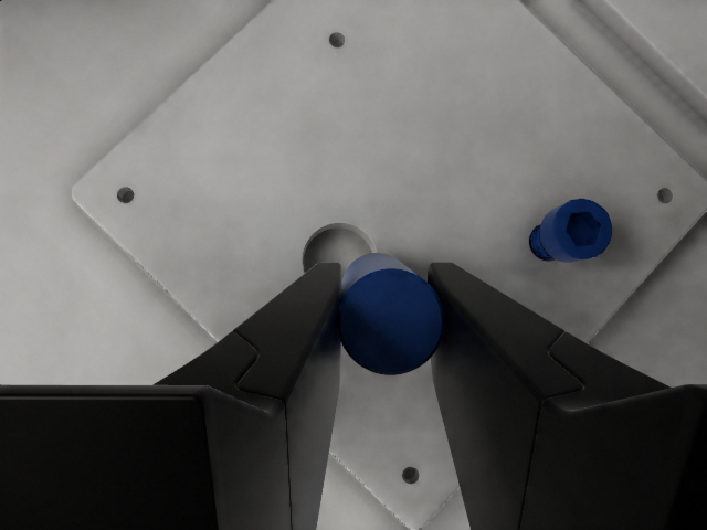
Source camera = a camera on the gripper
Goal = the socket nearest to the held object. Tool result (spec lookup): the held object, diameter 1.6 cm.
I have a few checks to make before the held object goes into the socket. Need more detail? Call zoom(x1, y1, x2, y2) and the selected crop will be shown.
zoom(280, 150, 520, 390)
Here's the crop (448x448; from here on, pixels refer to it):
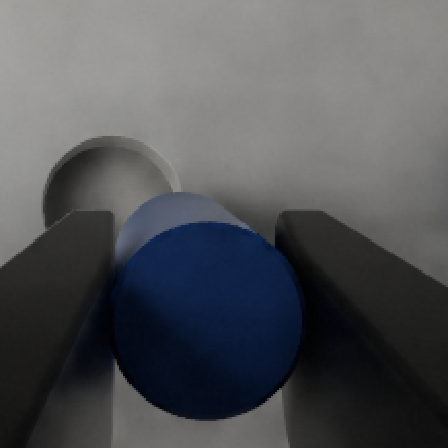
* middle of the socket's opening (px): [112, 205]
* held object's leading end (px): [180, 257]
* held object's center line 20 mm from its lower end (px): [189, 278]
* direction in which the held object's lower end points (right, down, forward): [-0.01, -0.07, 1.00]
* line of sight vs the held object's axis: 6 deg
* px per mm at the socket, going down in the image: 8.1
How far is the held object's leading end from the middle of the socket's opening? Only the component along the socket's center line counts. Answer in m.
Unclear when looking along the axis: roughly 0.000 to 0.012 m. A side view would help.
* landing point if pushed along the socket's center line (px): [177, 259]
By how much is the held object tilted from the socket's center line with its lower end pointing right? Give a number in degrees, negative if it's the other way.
4
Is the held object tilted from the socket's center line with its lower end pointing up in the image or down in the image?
up
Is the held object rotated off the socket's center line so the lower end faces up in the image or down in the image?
up
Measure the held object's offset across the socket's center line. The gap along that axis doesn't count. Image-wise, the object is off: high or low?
Low
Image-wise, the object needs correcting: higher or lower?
Higher
